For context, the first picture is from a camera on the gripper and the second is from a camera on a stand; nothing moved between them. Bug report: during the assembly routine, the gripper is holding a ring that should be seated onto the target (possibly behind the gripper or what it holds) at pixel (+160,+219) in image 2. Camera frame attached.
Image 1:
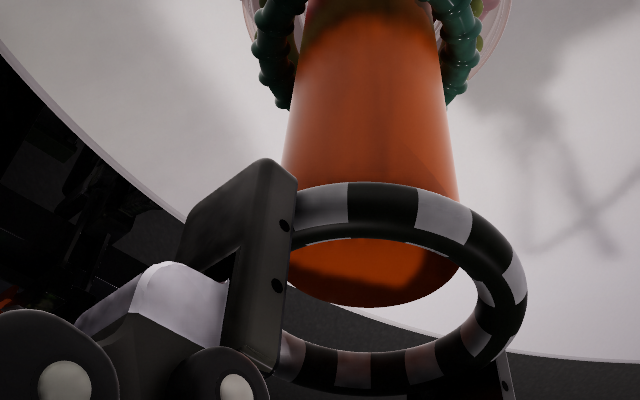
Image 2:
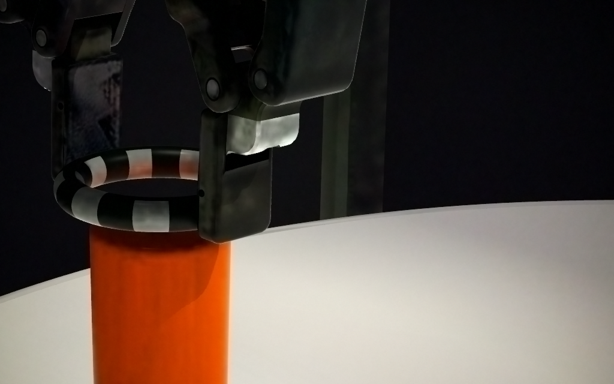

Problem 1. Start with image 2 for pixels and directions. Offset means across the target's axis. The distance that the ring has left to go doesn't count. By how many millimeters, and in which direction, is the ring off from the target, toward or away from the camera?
0.7 mm toward the camera
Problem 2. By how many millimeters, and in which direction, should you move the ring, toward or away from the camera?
0.7 mm away from the camera
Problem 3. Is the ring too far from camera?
No
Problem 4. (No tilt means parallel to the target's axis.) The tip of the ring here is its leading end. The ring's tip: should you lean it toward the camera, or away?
away
